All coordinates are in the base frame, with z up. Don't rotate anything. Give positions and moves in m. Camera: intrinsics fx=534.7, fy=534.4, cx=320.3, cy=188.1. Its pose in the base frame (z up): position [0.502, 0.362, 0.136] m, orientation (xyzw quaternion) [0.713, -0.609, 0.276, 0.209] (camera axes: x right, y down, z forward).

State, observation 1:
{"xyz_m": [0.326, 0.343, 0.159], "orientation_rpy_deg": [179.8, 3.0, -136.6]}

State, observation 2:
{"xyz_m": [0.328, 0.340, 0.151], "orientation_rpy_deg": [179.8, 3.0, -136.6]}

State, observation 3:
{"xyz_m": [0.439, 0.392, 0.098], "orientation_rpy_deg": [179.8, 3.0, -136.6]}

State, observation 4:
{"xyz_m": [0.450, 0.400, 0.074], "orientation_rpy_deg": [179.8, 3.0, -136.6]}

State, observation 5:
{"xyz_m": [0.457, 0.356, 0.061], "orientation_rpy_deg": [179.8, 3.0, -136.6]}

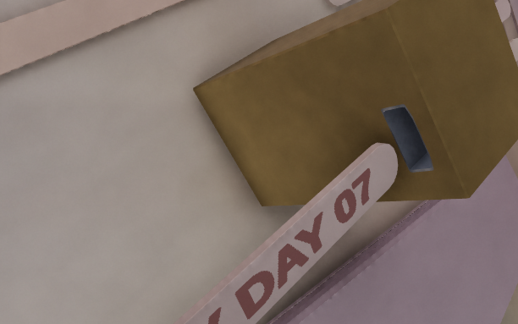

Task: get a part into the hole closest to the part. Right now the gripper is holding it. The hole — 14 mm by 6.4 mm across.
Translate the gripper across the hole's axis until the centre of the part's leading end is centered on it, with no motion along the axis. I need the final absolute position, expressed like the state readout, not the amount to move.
[0.458, 0.357, 0.064]
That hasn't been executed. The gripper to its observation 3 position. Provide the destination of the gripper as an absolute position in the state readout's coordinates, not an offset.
[0.439, 0.392, 0.098]
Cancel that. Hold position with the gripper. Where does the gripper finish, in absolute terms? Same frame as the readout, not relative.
[0.457, 0.356, 0.061]
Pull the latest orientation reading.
[179.8, 3.0, -136.6]
